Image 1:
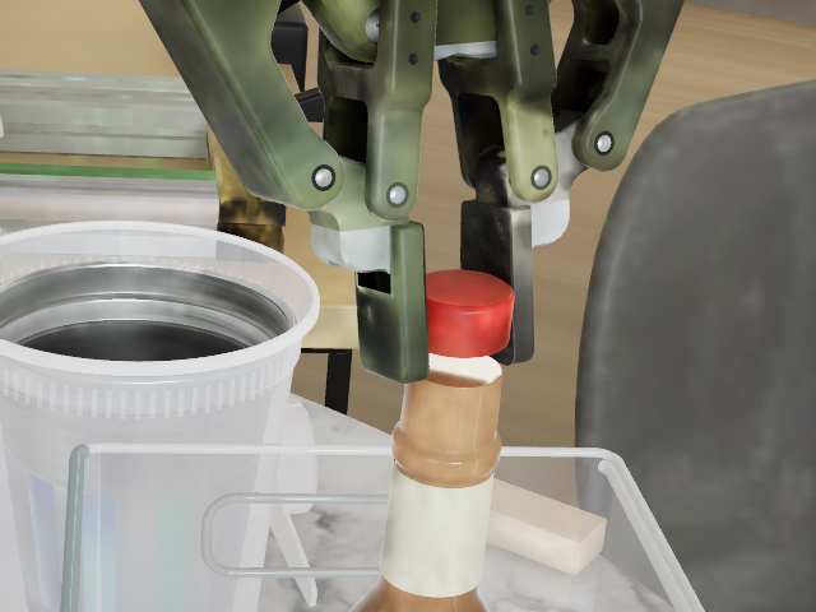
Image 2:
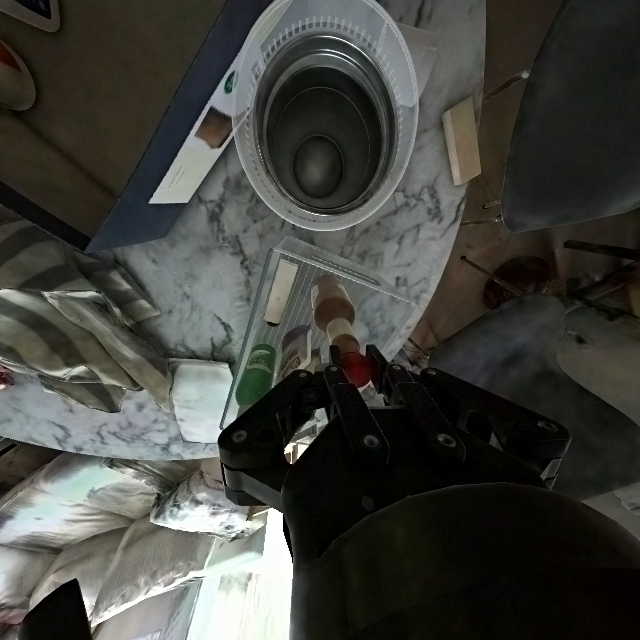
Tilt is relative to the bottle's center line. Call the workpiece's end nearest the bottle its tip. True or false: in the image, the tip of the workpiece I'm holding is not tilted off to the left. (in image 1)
True
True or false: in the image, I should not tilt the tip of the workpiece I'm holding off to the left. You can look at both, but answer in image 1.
False
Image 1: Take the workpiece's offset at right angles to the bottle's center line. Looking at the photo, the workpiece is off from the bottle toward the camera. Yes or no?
No
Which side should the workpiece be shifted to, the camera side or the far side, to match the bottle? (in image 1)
The camera side, 2.9 mm.
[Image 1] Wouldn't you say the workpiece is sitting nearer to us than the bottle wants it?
No
